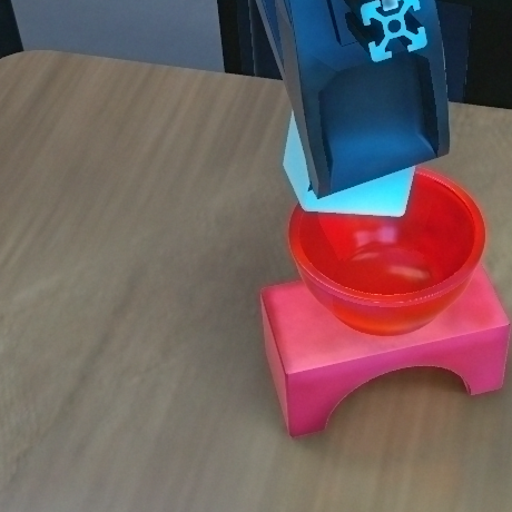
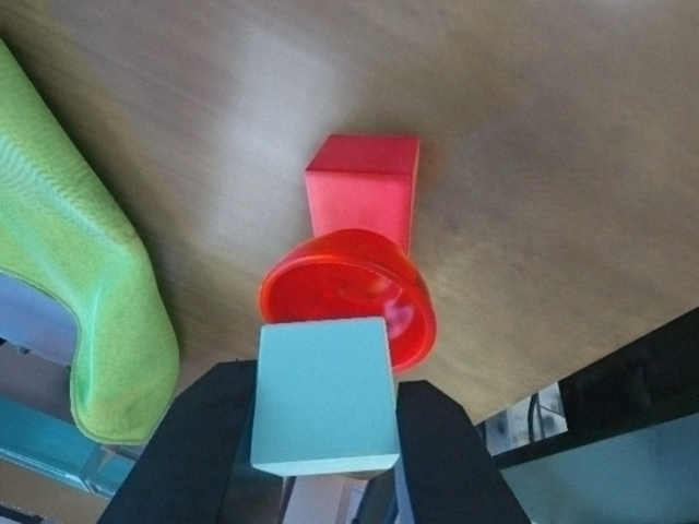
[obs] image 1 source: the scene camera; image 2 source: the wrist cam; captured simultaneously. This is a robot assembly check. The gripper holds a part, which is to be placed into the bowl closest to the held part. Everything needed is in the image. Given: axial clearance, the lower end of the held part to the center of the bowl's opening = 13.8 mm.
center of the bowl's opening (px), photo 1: (387, 228)
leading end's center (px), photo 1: (341, 192)
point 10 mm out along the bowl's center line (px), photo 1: (388, 197)
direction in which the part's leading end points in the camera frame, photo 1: [-0.21, 0.88, 0.43]
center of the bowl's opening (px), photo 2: (343, 324)
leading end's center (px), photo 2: (328, 342)
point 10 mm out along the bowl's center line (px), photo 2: (334, 356)
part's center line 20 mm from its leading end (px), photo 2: (331, 447)
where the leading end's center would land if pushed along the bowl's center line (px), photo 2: (343, 296)
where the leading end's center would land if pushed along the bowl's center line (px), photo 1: (342, 234)
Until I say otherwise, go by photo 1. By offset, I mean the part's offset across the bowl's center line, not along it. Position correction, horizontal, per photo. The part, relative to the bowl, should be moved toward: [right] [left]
Right
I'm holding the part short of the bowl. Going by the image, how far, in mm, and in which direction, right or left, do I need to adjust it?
11 mm, right
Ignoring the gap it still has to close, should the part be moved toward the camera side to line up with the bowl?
No
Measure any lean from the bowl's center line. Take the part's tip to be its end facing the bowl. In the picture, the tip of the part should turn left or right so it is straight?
right
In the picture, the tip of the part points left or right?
left
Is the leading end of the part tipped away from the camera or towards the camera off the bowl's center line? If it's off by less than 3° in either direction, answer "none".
towards
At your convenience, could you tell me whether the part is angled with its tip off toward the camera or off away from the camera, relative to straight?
Toward
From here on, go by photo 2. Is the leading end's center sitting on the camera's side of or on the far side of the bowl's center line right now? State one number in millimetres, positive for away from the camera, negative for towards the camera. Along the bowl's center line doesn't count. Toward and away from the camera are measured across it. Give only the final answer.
-11
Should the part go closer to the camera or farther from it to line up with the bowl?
Farther
